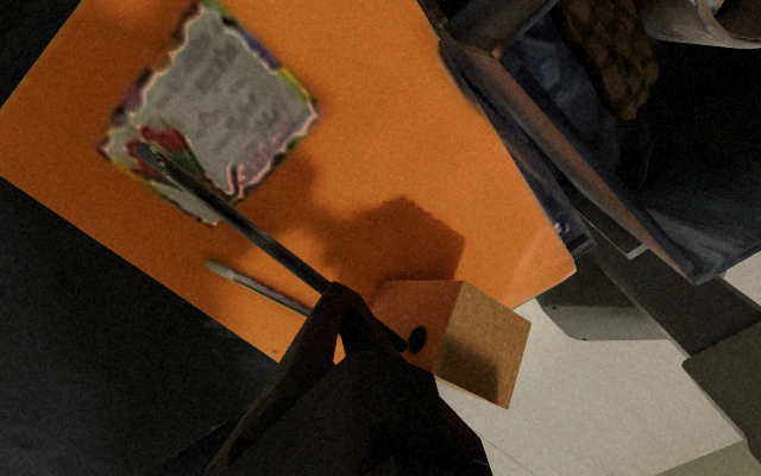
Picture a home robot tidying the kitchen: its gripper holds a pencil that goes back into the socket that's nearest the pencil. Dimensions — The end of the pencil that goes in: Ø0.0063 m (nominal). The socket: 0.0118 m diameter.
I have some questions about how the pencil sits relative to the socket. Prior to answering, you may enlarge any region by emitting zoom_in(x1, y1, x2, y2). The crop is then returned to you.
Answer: zoom_in(370, 290, 490, 410)
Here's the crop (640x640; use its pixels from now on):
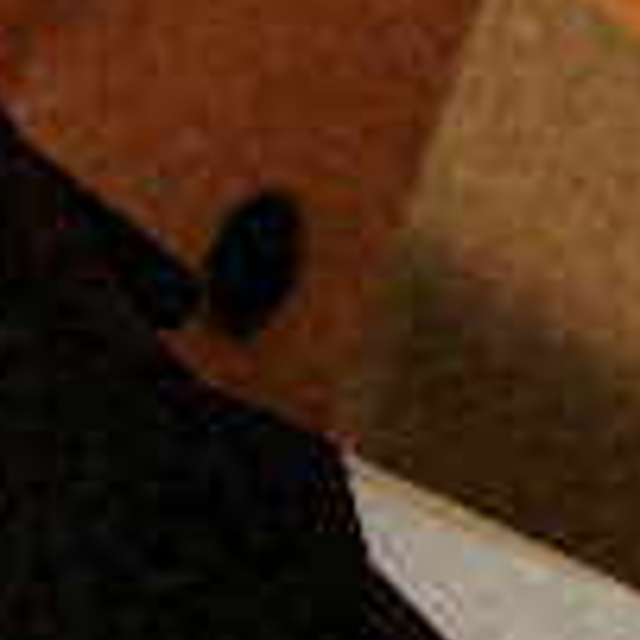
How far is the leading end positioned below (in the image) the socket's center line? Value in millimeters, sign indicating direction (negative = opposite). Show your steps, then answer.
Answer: Leading end at (188, 311), socket at (251, 263)
Gap along the axis ≈ 4.8 mm
Pushed straight in, it lands at (232, 333)
Its miss has a component of 71.5 px down in the image
Scale that way ≈ 12.24 px/mm
Offset = 71.5 / 12.24 = 5.8 mm
=> 5.8
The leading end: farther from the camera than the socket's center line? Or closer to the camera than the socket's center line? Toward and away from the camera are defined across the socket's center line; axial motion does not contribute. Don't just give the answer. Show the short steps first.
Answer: Leading end at (188, 311), socket at (251, 263)
Gap along the axis ≈ 4.8 mm
Pushed straight in, it lands at (232, 333)
Its miss has a component of 11.1 px closer to the camera
Scale that way ≈ 6.89 px/mm
Offset = 11.1 / 6.89 = 1.6 mm
=> Closer
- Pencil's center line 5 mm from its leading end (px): (141, 276)
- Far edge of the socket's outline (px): (215, 246)
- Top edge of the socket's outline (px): (281, 197)
